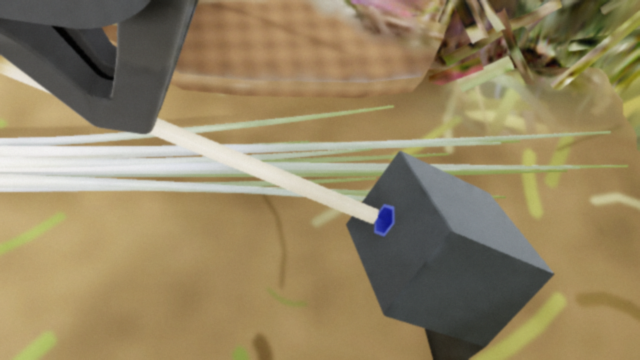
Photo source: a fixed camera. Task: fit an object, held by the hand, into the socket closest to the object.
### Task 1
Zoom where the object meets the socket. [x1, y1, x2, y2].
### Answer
[290, 150, 440, 300]
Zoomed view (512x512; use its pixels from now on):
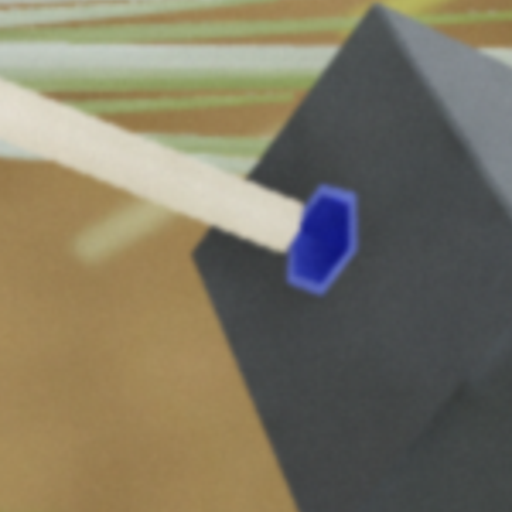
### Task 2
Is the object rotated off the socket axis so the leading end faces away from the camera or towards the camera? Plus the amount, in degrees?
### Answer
towards, 9 degrees
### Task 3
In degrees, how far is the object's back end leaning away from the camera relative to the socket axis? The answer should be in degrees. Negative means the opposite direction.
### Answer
+9
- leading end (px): (287, 226)
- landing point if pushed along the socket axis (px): (321, 240)
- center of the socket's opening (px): (321, 238)
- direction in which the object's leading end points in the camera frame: [0.88, 0.37, 0.30]
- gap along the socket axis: 3 mm
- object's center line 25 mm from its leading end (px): (11, 113)
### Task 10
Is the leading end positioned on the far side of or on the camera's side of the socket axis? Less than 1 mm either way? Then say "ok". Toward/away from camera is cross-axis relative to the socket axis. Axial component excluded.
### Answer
ok
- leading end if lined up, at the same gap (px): (288, 225)
